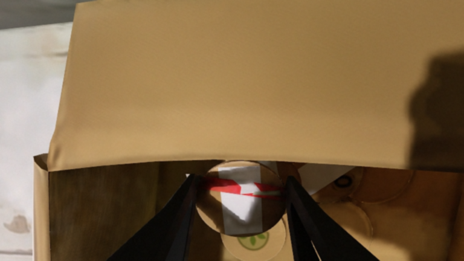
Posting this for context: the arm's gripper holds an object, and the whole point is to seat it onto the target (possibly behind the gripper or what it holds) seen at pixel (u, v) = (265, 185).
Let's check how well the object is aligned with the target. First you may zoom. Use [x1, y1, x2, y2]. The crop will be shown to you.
[160, 91, 330, 261]
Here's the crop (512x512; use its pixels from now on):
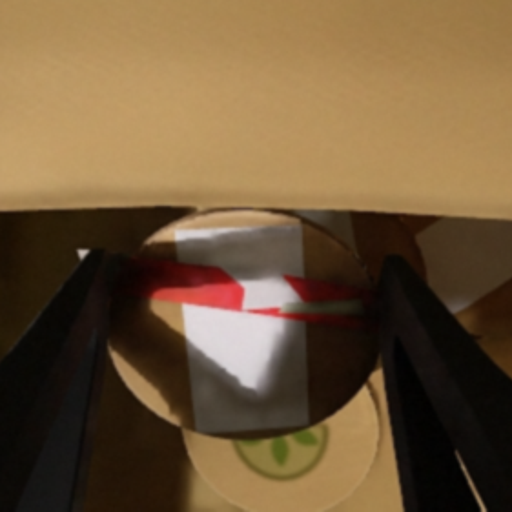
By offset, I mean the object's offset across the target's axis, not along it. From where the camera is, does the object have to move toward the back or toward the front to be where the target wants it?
back
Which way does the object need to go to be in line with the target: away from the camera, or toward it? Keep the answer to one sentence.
It needs to go away from the camera.
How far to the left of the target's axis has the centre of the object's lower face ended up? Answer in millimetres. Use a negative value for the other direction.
16.7
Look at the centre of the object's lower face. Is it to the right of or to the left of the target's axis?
left
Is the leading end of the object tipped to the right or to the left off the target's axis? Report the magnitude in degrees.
5.9 deg left
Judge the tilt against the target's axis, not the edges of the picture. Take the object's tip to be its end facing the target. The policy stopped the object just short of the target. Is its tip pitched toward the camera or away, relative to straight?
Its tip is pitched toward the camera.
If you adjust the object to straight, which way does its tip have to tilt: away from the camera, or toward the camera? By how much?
Away from the camera, 13.1 degrees
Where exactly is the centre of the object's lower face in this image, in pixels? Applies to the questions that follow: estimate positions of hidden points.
(244, 328)
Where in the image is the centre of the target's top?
(319, 285)
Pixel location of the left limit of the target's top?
(213, 277)
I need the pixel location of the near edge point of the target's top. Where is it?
(324, 180)
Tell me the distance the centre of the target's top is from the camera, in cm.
17.7 cm
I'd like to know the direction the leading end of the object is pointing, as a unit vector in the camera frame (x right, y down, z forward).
[0.03, -0.34, 0.94]
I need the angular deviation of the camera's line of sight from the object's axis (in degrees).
37.9
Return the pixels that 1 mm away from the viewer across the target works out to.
3.6
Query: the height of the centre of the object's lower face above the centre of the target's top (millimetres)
41.1
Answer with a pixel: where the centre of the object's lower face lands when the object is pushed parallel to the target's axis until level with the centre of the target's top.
(256, 261)
